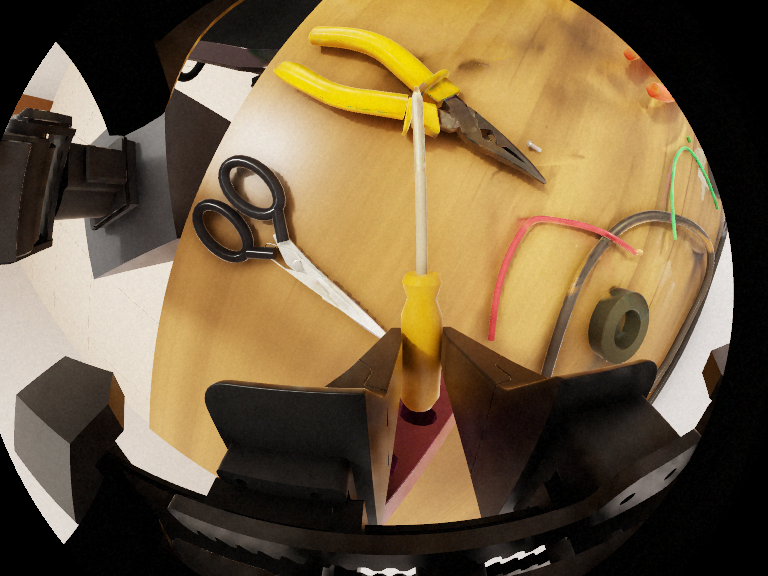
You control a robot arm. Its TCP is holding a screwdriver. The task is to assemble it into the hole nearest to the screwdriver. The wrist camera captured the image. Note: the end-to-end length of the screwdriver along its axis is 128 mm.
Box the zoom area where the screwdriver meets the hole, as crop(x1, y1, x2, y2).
crop(270, 250, 500, 480)
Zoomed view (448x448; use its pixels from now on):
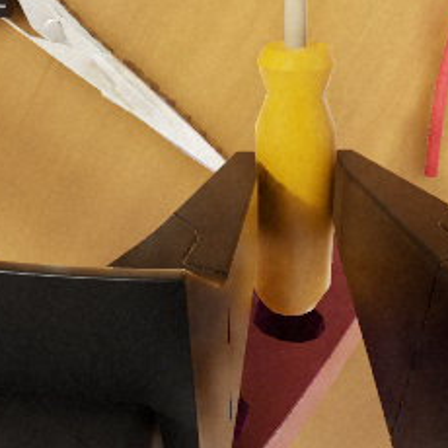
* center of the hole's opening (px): (287, 318)
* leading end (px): (290, 303)
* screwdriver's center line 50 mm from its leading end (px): (296, 87)
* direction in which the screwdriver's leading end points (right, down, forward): [0.03, 0.97, 0.24]
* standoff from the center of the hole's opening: 10.3 mm
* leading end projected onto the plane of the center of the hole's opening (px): (280, 337)
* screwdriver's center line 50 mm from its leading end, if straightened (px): (345, 89)
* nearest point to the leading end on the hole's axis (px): (297, 285)

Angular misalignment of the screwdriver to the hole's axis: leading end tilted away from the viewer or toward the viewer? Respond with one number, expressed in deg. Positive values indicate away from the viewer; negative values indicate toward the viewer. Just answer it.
5

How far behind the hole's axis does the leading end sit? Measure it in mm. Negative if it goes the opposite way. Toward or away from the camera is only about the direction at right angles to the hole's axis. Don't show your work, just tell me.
-8.4

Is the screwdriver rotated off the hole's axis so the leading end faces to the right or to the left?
right
